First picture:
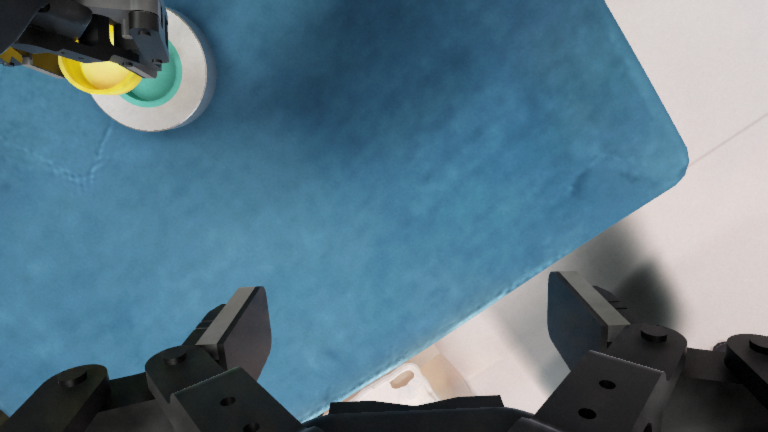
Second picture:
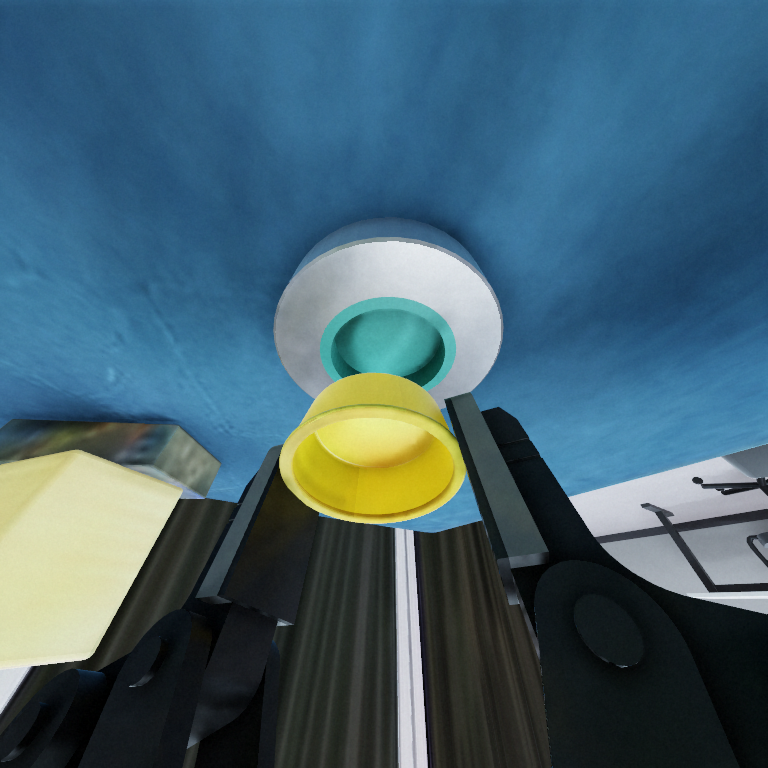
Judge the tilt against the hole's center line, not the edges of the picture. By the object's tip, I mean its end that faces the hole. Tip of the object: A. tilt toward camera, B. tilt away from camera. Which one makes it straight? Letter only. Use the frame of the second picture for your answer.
A
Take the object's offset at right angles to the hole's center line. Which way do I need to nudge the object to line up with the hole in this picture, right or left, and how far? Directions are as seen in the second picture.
Right, 4.1 mm
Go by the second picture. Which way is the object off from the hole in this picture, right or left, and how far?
Left, 4.1 mm
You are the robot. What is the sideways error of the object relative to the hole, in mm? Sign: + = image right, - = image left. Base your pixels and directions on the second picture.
-4.1 mm
